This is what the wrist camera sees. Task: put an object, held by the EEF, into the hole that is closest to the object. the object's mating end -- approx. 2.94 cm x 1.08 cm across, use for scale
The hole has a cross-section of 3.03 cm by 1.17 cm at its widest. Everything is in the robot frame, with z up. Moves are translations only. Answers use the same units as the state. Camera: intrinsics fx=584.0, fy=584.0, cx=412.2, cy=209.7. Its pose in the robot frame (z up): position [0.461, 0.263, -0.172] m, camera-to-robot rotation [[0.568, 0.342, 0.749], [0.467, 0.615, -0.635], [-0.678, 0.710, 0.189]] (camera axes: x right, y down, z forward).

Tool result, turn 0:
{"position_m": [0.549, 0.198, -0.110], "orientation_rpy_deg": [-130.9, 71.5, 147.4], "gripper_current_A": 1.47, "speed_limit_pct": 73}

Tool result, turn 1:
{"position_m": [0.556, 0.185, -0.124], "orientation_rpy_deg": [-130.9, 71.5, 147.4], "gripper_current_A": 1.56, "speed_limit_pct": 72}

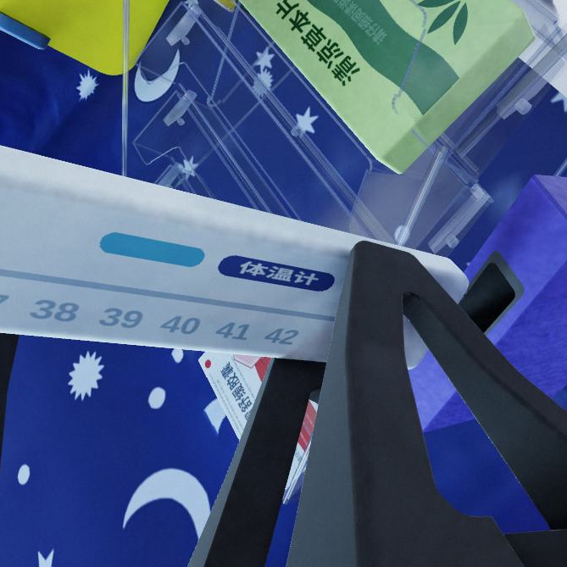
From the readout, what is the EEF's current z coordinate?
-0.124 m
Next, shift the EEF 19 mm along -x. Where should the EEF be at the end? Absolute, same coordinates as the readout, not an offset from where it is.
[0.537, 0.185, -0.124]
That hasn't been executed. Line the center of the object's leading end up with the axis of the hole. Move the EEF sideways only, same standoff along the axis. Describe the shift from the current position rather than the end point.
[0.000, 0.002, -0.001]
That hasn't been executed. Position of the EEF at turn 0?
[0.549, 0.198, -0.110]
